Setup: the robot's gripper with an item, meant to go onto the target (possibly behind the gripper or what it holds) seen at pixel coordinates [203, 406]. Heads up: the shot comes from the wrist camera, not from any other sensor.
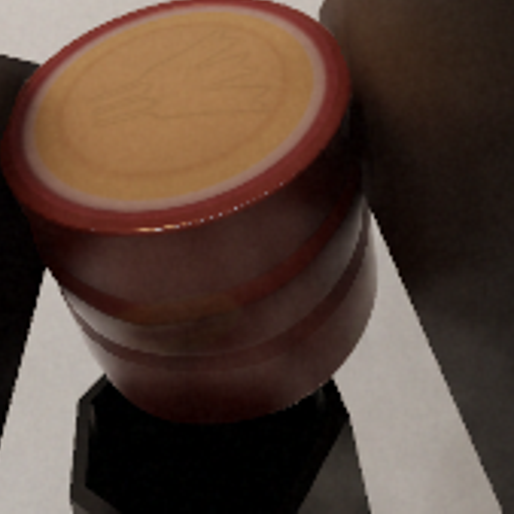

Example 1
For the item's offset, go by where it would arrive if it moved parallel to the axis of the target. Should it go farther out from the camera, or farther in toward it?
Farther in toward the camera, 8 mm.
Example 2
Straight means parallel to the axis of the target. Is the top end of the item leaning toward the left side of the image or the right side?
Left side
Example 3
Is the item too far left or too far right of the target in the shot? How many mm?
Right, 5 mm
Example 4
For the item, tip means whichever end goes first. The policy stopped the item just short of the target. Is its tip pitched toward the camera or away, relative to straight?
Its tip is pitched away from the camera.
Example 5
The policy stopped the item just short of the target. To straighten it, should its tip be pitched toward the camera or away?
Its tip should be pitched toward the camera.
